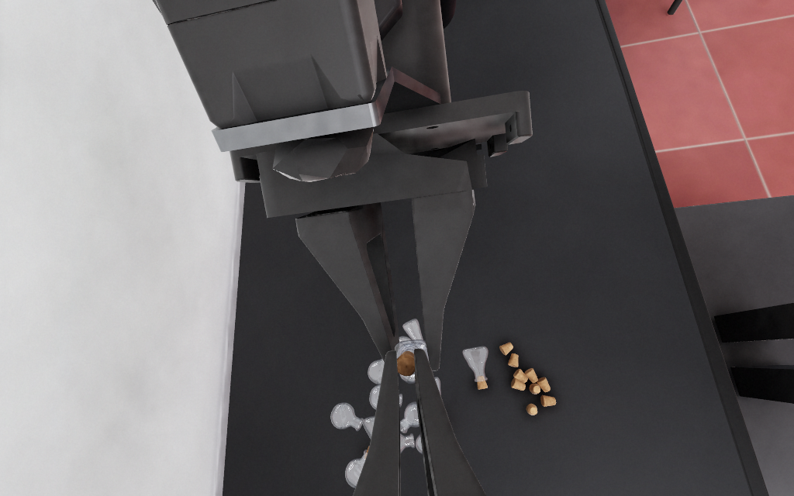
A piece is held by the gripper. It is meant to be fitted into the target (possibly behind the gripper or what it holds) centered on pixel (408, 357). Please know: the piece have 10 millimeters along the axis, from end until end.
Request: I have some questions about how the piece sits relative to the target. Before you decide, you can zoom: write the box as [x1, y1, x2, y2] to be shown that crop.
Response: [350, 320, 450, 420]
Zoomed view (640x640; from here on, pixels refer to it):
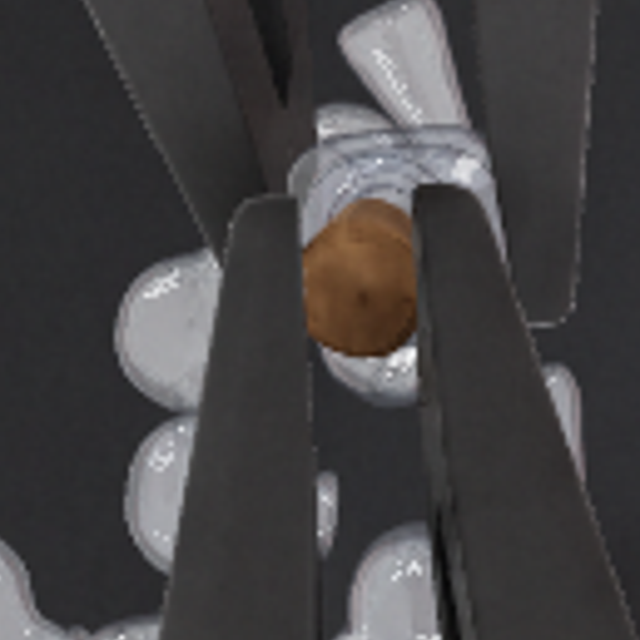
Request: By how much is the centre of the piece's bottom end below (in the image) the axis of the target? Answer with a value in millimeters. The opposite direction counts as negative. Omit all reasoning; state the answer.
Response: -0.3
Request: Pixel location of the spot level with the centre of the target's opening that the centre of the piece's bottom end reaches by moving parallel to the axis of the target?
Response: [386, 236]
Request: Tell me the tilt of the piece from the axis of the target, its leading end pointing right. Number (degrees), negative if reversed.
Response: 0
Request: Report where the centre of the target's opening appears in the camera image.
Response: [376, 241]
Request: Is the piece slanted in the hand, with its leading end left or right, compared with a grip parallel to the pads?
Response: right
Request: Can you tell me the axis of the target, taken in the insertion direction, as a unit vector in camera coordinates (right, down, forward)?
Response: [0.17, 0.29, 0.94]
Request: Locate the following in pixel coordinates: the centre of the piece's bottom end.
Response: [376, 236]
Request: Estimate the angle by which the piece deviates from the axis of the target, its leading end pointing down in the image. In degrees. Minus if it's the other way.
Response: -21
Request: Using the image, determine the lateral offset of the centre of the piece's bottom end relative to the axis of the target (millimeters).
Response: 0.6
